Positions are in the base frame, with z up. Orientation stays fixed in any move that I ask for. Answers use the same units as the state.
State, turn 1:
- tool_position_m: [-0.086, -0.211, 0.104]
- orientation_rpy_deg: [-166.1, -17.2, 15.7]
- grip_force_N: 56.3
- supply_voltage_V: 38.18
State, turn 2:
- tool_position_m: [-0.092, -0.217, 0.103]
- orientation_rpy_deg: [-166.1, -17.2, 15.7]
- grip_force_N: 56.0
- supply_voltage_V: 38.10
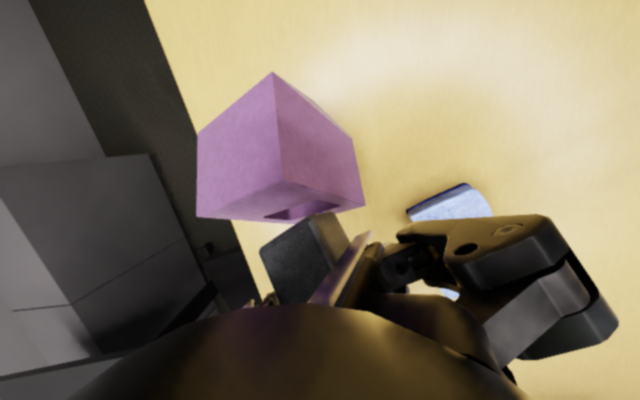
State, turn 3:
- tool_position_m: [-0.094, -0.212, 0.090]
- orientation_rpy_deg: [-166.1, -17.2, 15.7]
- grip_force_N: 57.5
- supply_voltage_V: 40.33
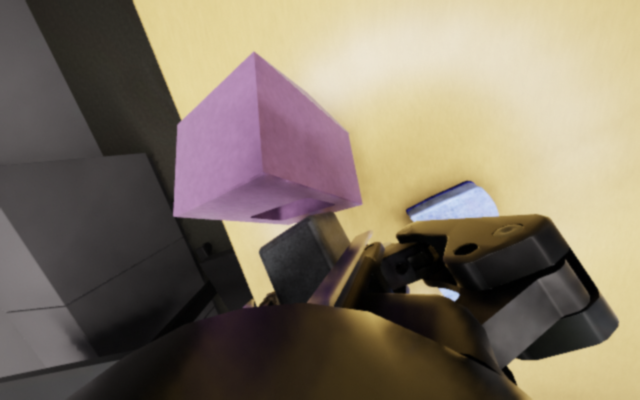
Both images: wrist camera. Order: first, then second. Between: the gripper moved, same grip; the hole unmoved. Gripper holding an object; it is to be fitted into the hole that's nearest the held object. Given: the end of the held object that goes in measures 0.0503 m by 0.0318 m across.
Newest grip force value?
57.5 N
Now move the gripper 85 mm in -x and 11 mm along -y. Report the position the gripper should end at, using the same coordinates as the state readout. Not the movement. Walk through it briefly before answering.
Now at [-0.094, -0.212, 0.090]
Move by [-0.085, -0.011, 0.000]
x: -0.094 - 0.085 = -0.179
y: -0.212 - 0.011 = -0.223
z: 0.090 + 0.000 = 0.090
=> [-0.179, -0.223, 0.090]
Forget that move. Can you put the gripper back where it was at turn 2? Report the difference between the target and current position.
[0.002, -0.005, 0.013]
